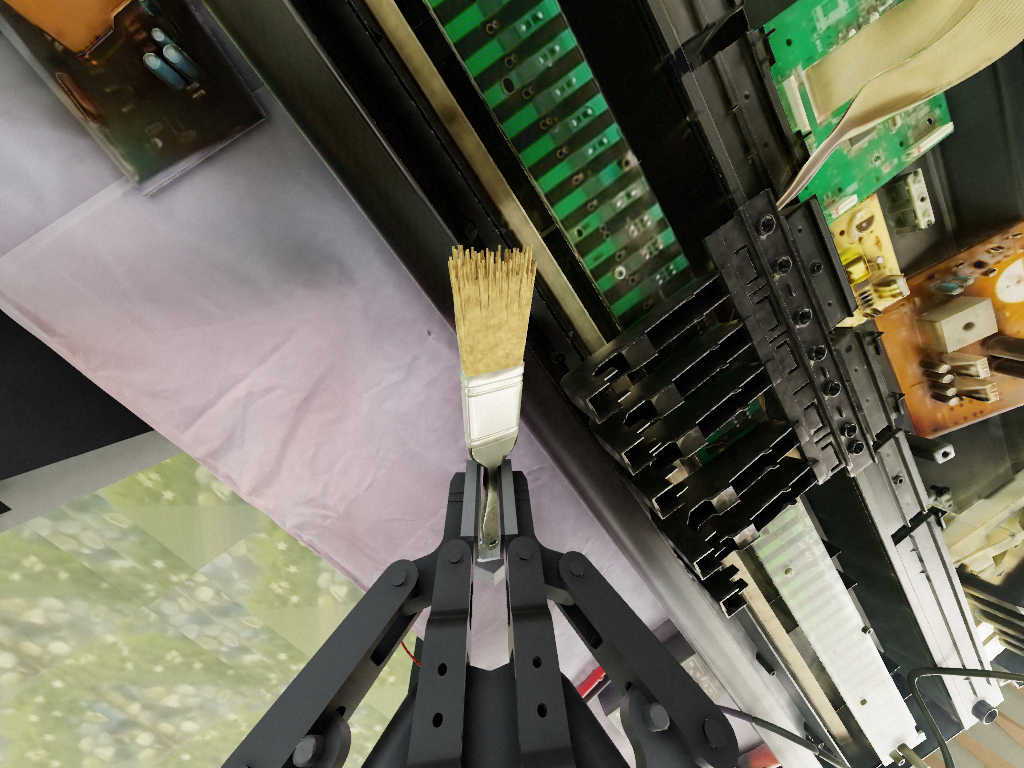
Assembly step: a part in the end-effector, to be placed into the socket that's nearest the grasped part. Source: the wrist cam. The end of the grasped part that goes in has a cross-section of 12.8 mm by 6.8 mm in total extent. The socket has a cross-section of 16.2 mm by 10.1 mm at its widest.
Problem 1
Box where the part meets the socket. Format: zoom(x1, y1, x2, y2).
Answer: zoom(440, 490, 540, 590)
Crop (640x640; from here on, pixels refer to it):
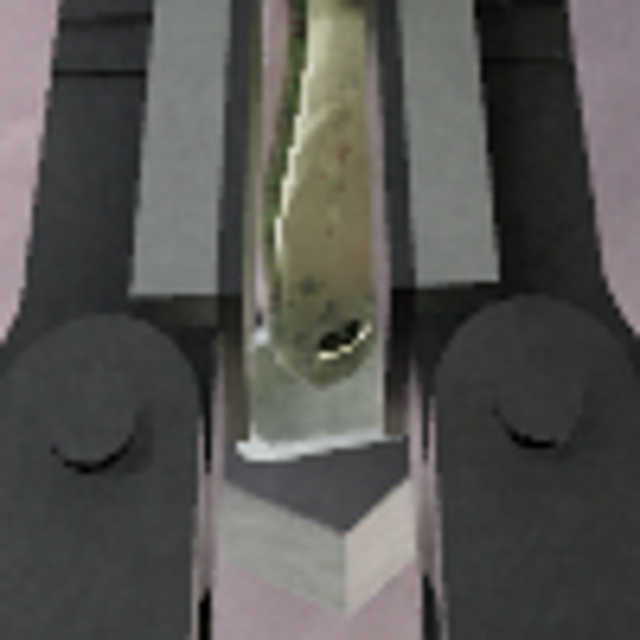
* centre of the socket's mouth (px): (328, 382)
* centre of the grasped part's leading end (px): (327, 355)
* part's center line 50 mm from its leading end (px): (328, 95)
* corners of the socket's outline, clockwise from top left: (244, 344), (399, 318), (414, 421), (253, 450)
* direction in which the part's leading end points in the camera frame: [-0.04, 0.78, 0.62]
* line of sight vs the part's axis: 23°
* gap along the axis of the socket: 1 mm
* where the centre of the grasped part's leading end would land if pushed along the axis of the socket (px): (327, 358)
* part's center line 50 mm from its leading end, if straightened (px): (317, 104)
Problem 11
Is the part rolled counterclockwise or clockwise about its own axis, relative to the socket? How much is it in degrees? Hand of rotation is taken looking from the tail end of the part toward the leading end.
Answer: counterclockwise, 15°
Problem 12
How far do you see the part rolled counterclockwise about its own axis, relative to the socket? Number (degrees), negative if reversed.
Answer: +15
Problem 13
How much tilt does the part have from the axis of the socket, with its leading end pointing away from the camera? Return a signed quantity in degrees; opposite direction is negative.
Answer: -1
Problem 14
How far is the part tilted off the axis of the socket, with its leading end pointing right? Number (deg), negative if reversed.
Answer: -1
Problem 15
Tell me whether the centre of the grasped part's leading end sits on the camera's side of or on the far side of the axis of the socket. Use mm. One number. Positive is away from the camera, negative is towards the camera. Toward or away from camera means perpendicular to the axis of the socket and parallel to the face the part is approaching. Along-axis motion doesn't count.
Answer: +2
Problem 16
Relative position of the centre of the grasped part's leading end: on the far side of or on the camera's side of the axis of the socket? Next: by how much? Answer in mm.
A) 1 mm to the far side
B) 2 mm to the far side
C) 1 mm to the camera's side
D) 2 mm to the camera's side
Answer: B
